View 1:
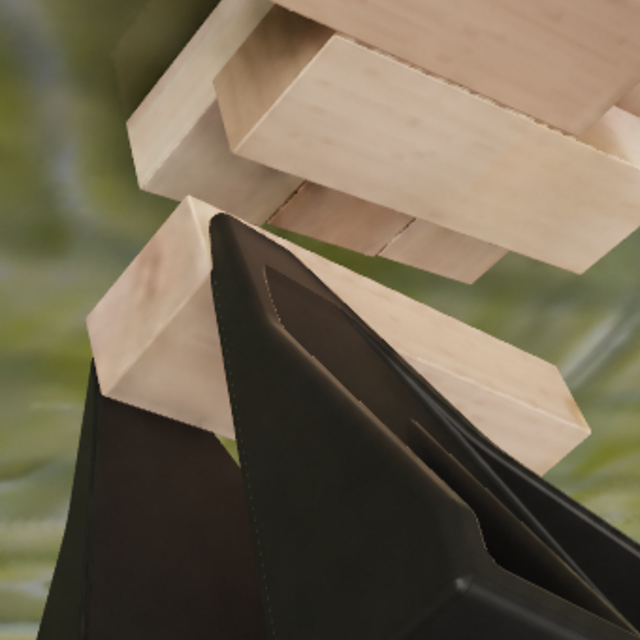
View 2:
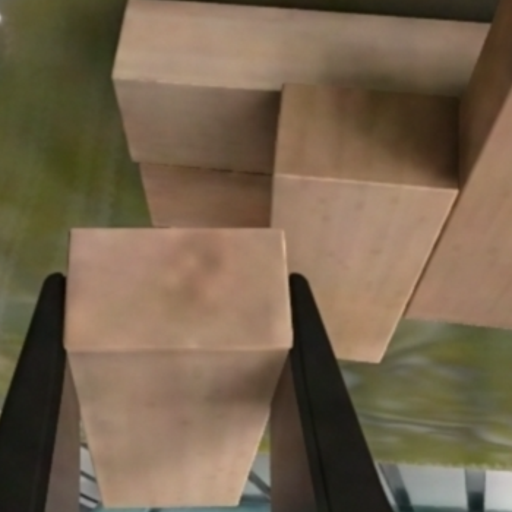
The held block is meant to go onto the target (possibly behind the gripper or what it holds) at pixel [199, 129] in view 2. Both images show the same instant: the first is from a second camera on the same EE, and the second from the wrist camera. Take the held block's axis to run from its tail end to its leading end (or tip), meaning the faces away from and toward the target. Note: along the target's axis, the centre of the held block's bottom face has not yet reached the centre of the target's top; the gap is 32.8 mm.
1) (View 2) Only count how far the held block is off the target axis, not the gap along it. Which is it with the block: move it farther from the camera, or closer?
Move it closer to the camera, 9.9 mm.
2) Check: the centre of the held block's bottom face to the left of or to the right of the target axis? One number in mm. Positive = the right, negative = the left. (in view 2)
+1.0
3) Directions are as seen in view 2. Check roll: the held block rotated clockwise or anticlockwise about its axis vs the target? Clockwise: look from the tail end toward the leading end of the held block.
clockwise
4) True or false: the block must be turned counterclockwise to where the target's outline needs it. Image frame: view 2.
True
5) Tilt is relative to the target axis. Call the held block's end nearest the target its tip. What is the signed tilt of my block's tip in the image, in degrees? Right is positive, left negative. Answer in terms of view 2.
-8.5°
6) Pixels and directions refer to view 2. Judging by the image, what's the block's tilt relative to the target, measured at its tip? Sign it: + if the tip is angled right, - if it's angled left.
-8.5°
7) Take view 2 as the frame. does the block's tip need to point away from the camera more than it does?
no
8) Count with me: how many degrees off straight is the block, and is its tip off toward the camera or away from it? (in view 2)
5.1 degrees, away from the camera.
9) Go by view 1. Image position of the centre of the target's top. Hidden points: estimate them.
[244, 161]
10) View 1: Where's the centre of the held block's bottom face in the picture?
[341, 343]
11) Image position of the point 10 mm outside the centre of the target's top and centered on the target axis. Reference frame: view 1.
[257, 209]
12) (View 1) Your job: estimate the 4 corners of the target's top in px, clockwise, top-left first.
[225, 82], [353, 133], [260, 230], [135, 190]
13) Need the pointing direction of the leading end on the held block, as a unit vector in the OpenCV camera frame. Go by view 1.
[-0.26, -0.70, 0.66]
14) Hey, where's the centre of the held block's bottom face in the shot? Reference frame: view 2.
[172, 351]
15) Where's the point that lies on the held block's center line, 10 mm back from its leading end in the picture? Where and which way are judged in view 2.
[173, 416]
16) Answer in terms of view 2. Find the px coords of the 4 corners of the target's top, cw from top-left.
[108, 75], [284, 90], [277, 176], [128, 162]
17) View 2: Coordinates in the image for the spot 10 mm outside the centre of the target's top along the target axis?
[190, 186]
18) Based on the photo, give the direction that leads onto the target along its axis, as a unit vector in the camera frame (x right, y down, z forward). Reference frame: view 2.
[0.13, -0.90, 0.41]
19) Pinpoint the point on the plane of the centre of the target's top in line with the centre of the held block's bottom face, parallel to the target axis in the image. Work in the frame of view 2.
[201, 162]
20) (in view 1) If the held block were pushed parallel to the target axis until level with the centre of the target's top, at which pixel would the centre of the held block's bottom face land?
[293, 179]
